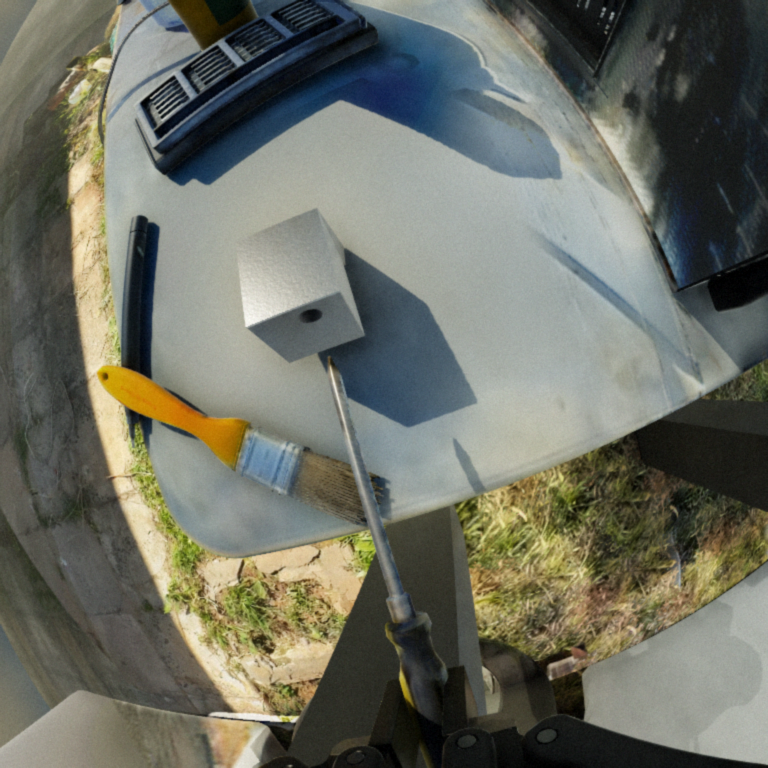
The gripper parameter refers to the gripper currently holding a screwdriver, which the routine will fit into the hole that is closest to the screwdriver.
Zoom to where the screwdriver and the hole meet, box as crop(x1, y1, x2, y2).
crop(250, 250, 430, 430)
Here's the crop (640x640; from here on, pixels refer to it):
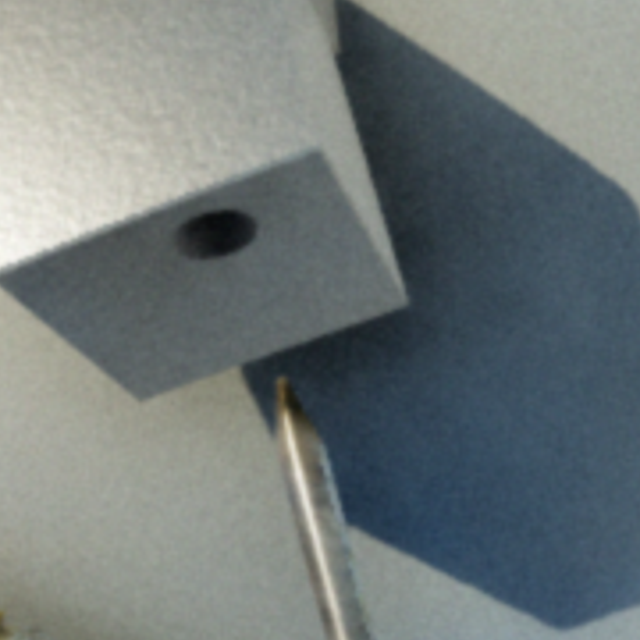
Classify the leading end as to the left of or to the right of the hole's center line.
Right
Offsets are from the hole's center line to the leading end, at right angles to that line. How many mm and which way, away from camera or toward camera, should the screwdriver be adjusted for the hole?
3 mm toward the camera.
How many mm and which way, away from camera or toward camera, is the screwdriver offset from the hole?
3 mm away from the camera.
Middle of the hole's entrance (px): x=214, y=235
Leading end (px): x=282, y=379
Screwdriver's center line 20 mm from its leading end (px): x=329, y=567
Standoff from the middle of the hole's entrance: 16 mm
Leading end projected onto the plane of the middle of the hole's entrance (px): x=247, y=241
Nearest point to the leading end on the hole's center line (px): x=248, y=375
